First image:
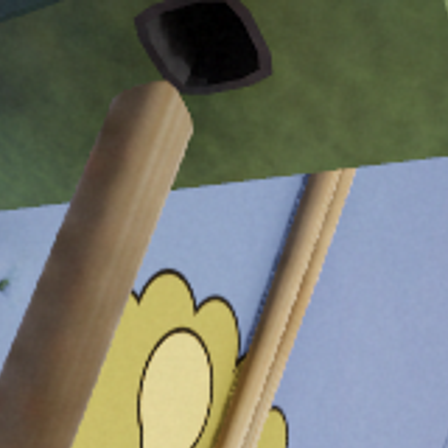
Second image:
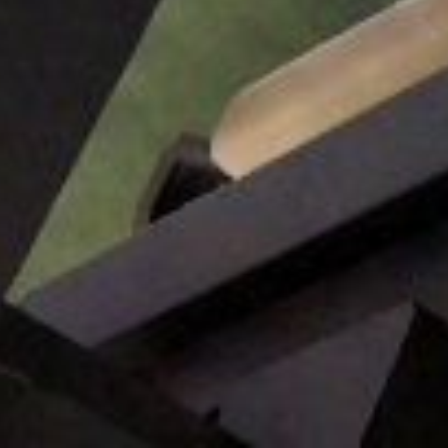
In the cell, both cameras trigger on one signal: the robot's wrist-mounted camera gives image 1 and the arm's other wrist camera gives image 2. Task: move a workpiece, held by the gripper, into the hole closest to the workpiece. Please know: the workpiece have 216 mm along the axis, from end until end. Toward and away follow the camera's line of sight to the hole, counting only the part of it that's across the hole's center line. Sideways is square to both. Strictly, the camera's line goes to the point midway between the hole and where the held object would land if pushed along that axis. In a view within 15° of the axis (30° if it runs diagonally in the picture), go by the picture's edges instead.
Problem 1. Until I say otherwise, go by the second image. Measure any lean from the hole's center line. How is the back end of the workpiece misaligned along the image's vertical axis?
Tilted down

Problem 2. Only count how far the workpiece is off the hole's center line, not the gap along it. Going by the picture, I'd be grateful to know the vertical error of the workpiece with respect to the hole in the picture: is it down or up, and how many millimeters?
Up, 2.4 mm

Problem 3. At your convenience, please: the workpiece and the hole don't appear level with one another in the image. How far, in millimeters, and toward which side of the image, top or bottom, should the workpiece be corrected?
Toward the bottom, 2.4 mm

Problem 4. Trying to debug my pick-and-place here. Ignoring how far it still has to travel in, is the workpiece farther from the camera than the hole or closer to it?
Farther
